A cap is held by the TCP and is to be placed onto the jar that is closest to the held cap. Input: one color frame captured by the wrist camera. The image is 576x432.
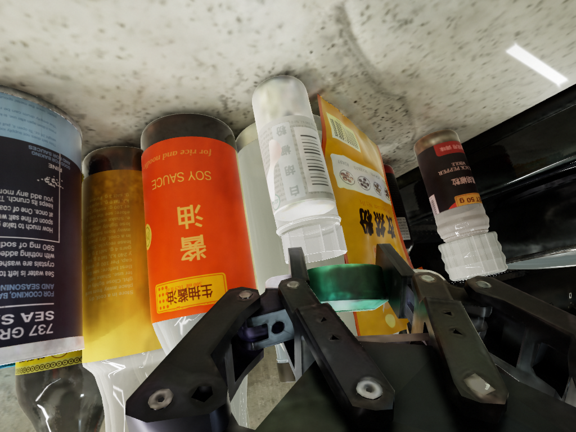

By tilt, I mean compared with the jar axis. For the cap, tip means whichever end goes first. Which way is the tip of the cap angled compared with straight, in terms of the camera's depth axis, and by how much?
Away from the camera, 4°
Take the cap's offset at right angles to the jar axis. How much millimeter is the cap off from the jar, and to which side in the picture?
11.6 mm to the right
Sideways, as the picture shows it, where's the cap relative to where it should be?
Too far right
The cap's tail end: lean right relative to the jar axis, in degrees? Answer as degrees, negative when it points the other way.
-7
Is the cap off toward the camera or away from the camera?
toward the camera
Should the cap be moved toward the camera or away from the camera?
away from the camera
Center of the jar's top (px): (316, 257)
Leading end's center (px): (340, 270)
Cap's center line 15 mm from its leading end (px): (343, 301)
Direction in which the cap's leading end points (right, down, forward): [-0.04, -0.95, 0.32]
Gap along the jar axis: 11.1 mm
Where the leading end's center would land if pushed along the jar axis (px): (336, 249)
